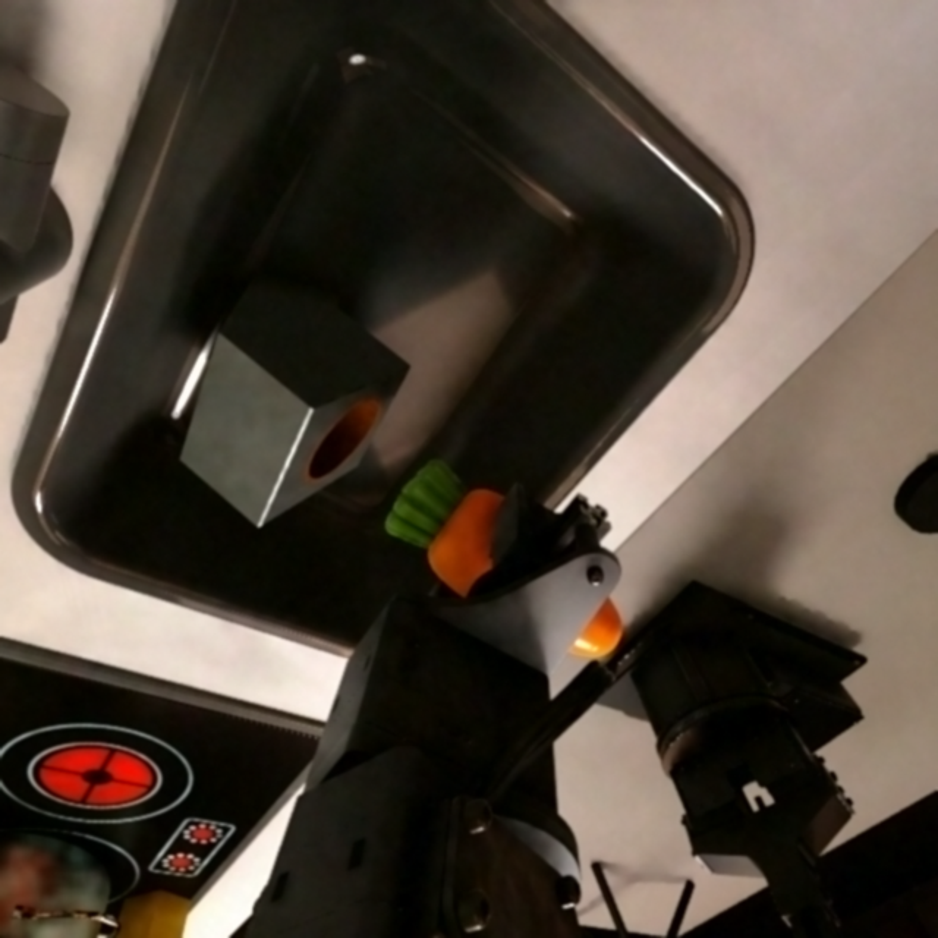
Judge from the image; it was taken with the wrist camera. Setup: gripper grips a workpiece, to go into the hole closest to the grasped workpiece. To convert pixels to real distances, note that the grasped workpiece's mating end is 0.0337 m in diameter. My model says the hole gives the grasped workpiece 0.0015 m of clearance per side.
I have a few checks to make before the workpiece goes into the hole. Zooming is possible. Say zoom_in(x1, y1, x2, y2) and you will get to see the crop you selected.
zoom_in(200, 350, 700, 850)
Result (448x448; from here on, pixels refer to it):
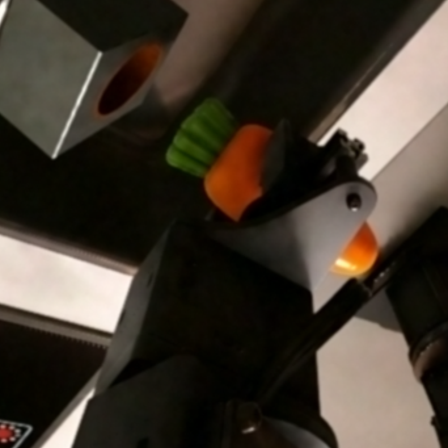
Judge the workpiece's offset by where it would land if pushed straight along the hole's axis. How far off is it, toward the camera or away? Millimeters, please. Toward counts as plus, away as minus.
+4.7 mm
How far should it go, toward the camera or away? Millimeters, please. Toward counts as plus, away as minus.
-4.7 mm
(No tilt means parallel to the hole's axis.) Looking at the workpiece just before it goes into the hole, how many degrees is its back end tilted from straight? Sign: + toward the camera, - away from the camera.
-4°
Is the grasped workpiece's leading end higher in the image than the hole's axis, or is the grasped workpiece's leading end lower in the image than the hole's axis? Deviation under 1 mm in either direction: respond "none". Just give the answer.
none
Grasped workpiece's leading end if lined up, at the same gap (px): [183, 124]
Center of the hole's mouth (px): [129, 80]
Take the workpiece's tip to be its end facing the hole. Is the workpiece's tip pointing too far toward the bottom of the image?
Yes
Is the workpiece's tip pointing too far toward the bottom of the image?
Yes
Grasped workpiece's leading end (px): [182, 122]
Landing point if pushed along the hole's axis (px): [127, 77]
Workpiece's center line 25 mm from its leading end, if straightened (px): [231, 162]
